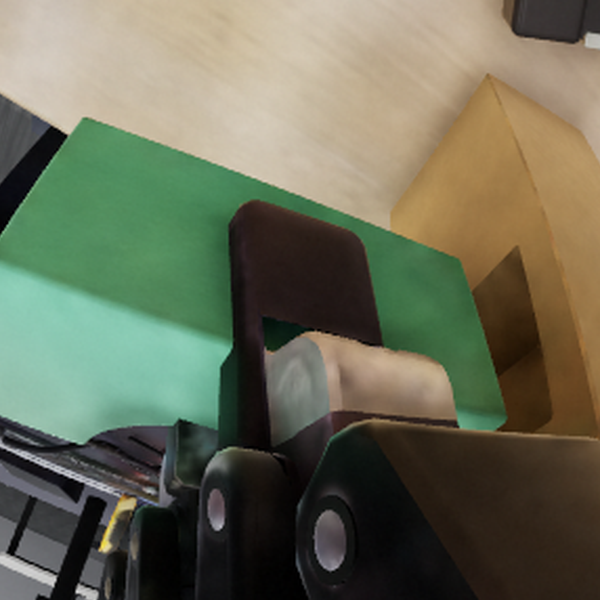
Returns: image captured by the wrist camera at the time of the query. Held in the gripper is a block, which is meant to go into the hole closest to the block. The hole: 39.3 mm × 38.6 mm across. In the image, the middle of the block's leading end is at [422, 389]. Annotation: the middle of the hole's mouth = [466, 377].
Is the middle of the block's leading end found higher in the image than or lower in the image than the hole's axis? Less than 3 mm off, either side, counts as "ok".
lower
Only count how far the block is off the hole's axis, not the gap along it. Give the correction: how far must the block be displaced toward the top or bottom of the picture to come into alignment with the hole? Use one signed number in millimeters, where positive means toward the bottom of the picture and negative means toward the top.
-5 mm
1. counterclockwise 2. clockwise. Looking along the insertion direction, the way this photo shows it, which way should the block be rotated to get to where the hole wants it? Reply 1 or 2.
2
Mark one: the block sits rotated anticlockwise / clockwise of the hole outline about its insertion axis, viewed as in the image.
anticlockwise
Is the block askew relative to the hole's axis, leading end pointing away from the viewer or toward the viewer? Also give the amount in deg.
away, 4 degrees
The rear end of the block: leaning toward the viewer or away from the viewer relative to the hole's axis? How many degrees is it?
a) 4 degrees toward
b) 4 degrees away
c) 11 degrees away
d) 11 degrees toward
a
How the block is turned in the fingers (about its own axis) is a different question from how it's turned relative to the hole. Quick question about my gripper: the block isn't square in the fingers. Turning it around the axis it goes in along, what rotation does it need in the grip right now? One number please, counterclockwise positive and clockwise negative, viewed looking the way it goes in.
-7°
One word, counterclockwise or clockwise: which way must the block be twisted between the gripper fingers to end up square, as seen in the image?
clockwise
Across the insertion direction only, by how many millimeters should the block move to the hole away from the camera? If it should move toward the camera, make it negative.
-2 mm
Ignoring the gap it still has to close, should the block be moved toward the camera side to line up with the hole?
Yes
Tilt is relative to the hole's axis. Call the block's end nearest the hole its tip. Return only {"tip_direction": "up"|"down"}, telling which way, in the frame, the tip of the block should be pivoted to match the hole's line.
{"tip_direction": "down"}
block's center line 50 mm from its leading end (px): [166, 311]
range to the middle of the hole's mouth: 10.6 cm
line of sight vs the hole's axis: 57 degrees
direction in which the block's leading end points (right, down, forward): [0.93, 0.34, 0.14]
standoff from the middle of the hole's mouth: 7 mm
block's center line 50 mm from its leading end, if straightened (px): [172, 293]
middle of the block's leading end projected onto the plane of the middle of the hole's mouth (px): [450, 399]
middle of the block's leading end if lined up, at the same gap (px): [438, 367]
